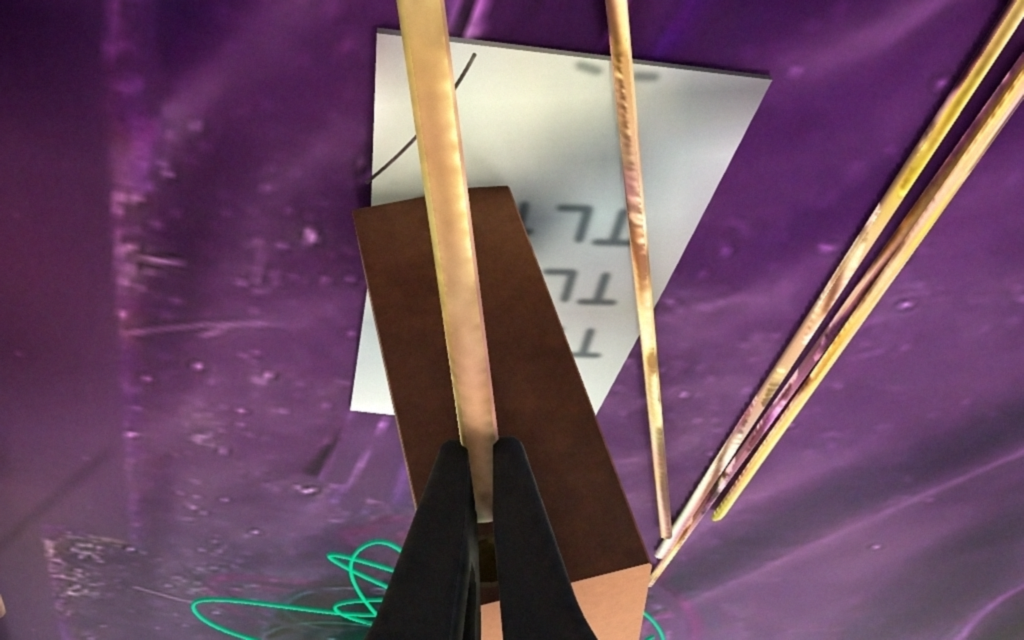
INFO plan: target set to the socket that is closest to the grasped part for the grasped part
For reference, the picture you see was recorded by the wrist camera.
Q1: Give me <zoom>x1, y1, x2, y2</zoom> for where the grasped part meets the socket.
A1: <zoom>330, 360, 610, 640</zoom>
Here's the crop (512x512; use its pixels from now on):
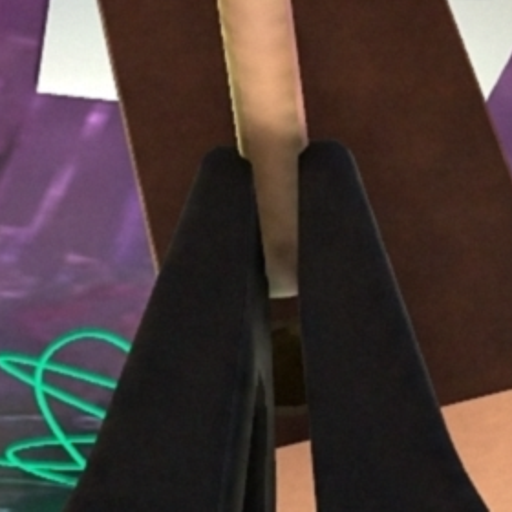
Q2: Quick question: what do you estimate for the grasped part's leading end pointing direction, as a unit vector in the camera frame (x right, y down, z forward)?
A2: [0.06, 0.68, 0.73]
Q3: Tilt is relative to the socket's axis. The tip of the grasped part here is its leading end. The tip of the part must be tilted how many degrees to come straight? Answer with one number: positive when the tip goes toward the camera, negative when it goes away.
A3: -3°
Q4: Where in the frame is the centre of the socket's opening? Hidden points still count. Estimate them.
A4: (295, 365)
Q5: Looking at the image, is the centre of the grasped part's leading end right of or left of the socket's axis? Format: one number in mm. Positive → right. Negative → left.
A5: 0.3
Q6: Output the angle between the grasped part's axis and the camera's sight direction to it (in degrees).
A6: 33
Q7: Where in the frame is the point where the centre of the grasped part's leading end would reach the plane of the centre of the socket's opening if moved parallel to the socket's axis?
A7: (301, 388)
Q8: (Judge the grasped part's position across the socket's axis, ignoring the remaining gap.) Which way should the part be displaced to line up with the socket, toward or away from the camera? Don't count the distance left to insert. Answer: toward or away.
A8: away
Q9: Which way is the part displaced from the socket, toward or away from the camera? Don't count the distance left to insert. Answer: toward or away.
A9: toward
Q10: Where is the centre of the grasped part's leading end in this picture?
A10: (291, 280)
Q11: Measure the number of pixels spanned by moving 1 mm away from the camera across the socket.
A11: 10.9
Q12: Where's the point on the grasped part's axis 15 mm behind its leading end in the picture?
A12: (276, 164)
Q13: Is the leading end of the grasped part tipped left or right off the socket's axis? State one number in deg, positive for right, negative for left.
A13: 1
